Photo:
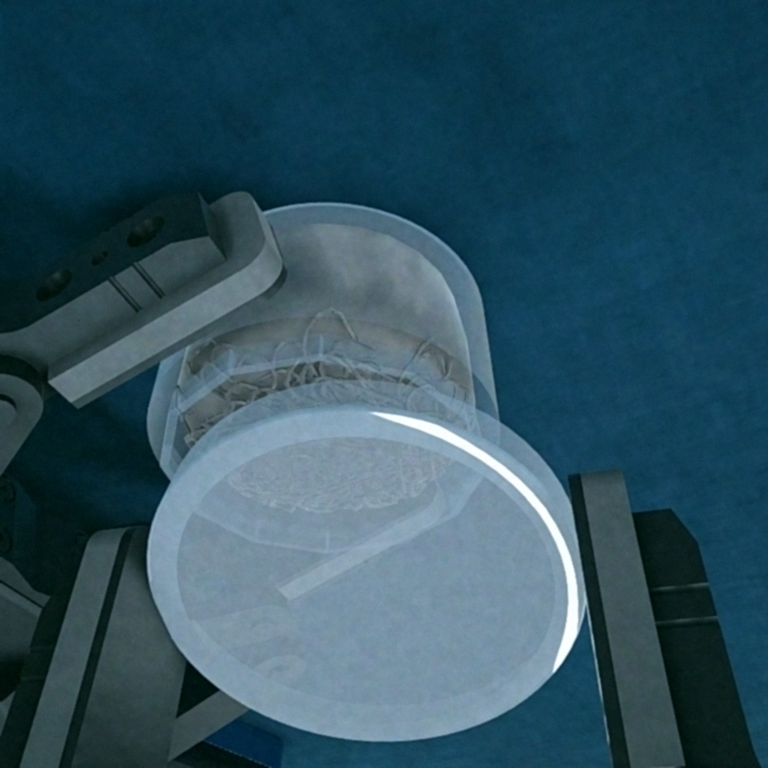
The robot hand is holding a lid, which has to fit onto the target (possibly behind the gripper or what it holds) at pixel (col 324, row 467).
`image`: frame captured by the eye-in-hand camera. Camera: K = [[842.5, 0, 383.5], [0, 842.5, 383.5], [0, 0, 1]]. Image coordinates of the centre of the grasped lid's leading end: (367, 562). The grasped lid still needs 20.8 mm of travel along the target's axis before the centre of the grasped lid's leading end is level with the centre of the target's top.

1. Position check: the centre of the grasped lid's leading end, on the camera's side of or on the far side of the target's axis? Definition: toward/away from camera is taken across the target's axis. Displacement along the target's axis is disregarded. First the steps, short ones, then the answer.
Leading end at (367, 562), target at (324, 467)
Gap along the axis ≈ 20.8 mm
Pushed straight on, it lands at (369, 447)
Its miss has a component of 21.3 px towards the camera
Scale that way ≈ 3.75 px/mm
Offset = 21.3 / 3.75 = 5.7 mm
=> camera's side
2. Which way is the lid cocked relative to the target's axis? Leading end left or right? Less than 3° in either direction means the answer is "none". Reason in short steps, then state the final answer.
Leading end at (367, 562)
10 mm back along its center line: (360, 613)
If it were straight, that would be at (367, 627)
The difference has a component of 7.3 px left
At about 7.45 px/mm, that's 7.3 / 7.45 = 1.0 mm
Its back end leans asin(1.0 / 10) = 6° that way, so its leading end points right
=> right
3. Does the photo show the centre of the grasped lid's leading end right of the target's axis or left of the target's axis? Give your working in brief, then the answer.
Leading end at (367, 562), target at (324, 467)
Gap along the axis ≈ 20.8 mm
Pushed straight on, it lands at (369, 447)
Its miss has a component of 44.3 px right
Scale that way ≈ 6.17 px/mm
Offset = 44.3 / 6.17 = 7.2 mm
=> right
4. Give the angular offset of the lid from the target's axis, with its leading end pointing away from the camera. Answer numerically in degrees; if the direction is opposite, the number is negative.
+18
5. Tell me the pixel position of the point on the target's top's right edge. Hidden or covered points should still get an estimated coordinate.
(486, 472)
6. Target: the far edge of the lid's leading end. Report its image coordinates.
(354, 703)
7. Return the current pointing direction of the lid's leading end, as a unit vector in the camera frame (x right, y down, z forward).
[0.08, -0.49, 0.87]
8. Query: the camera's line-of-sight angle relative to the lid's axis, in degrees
42°
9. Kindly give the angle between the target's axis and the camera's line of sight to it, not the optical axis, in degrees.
53°
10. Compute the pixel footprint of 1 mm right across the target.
6.1
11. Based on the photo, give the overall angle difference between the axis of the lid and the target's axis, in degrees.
19°
